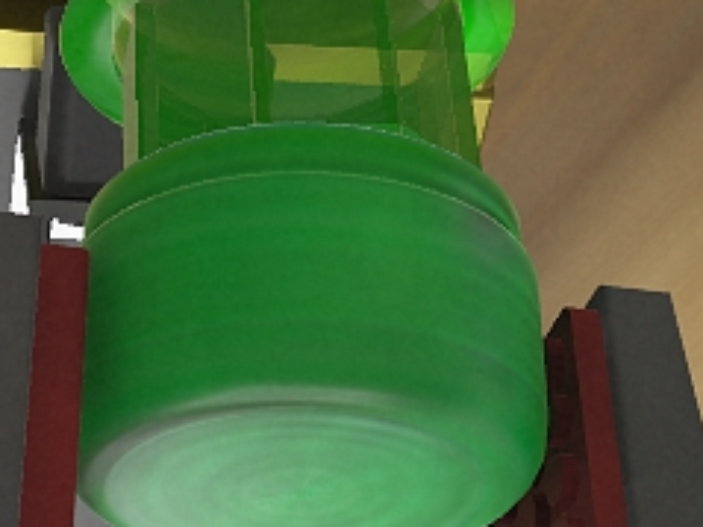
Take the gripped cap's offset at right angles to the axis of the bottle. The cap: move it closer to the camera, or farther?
Farther

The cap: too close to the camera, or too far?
Too close

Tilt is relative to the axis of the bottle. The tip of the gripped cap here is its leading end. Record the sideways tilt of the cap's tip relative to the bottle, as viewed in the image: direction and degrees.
Right, 4°

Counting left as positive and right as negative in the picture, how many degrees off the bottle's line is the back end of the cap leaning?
4°
